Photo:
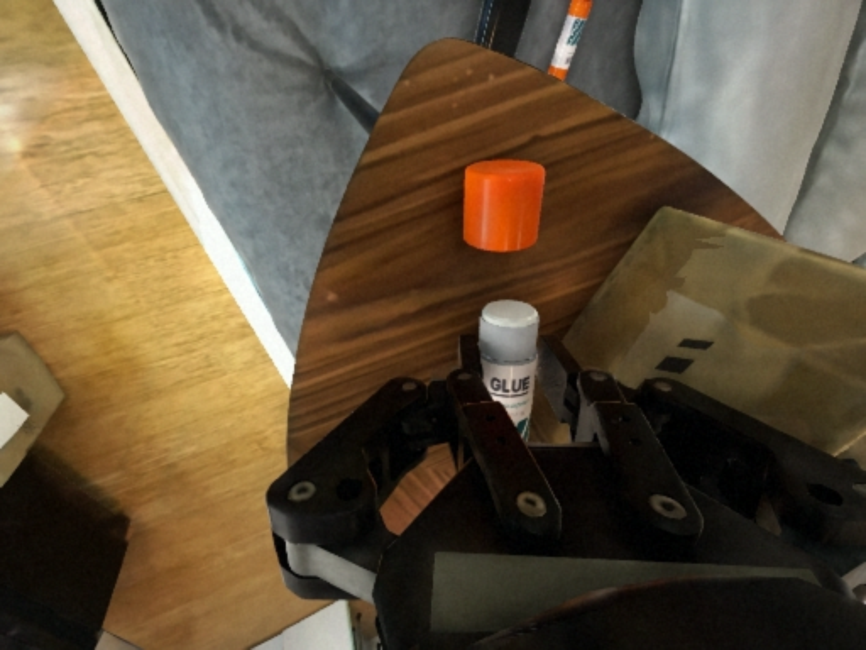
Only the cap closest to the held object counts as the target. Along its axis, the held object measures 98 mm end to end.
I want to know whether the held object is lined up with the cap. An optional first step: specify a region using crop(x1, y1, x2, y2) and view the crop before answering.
crop(390, 140, 690, 440)
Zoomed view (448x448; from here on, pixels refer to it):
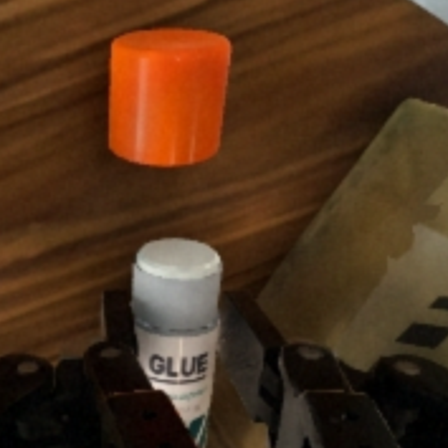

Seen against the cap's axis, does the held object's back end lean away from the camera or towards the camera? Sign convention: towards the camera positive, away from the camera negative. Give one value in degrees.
8

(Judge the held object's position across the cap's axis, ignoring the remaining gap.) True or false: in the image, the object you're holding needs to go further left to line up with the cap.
True

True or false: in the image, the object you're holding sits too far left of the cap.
False
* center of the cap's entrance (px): (163, 145)
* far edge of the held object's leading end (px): (178, 237)
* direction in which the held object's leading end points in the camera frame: [-0.02, -0.91, -0.42]
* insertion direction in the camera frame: [-0.03, -0.84, -0.55]
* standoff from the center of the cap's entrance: 30.5 mm
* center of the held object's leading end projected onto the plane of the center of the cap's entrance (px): (188, 146)
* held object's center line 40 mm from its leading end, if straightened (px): (168, 359)
